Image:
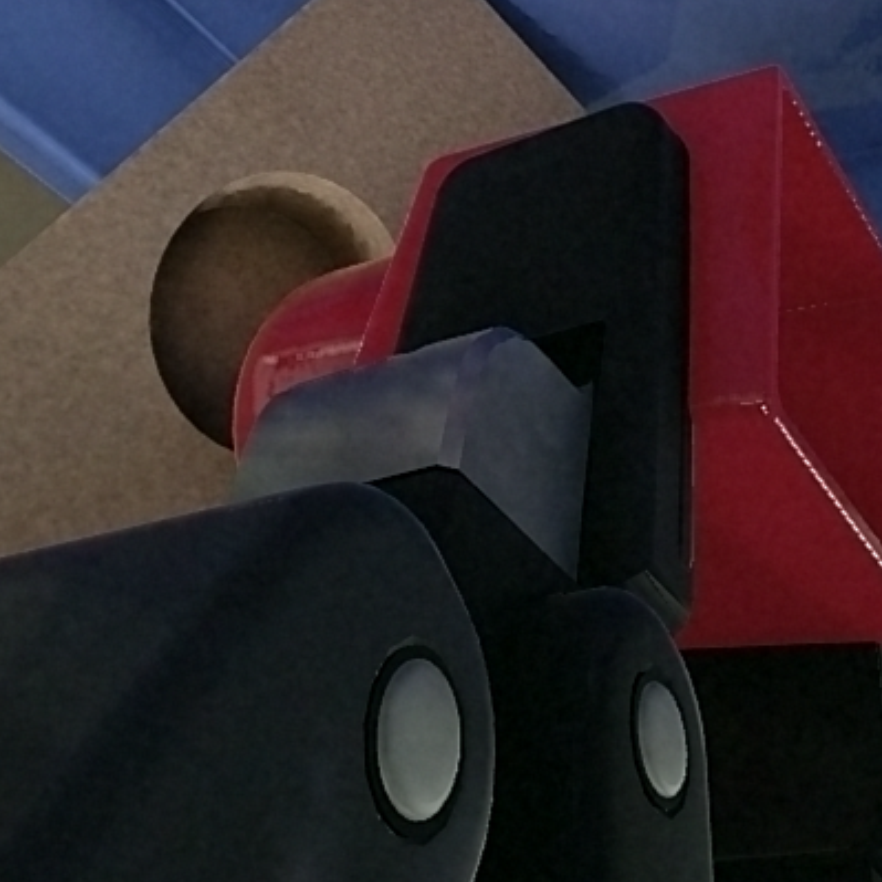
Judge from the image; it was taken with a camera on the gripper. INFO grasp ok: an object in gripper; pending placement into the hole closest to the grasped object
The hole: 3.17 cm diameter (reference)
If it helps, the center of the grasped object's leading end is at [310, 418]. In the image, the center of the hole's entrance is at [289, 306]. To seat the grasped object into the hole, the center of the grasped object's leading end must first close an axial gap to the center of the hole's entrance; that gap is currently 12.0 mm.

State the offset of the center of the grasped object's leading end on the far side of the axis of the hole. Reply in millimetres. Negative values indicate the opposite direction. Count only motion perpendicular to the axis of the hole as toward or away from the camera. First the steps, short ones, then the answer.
Leading end at [310, 418], hole at [289, 306]
Gap along the axis ≈ 12.0 mm
Pushed straight in, it lands at [264, 433]
Its miss has a component of 60.7 px to the near side
Scale that way ≈ 8.8 px/mm
Offset = 60.7 / 8.8 = 6.9 mm
Answer: -6.9

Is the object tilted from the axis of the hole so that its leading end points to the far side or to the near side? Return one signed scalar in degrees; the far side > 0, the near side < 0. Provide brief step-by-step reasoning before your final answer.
If it were straight, the object would be seen about 25° from end-on
It's seen about 47° from end-on
Its rear end leans 47 - 25 = 22° to the far side, so its leading end points to the near side
Answer: -22

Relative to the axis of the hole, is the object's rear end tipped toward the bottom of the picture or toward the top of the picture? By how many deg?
9° down
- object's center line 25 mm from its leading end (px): [517, 385]
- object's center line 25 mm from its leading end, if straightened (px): [433, 377]
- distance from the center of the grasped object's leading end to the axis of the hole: 13.4 mm
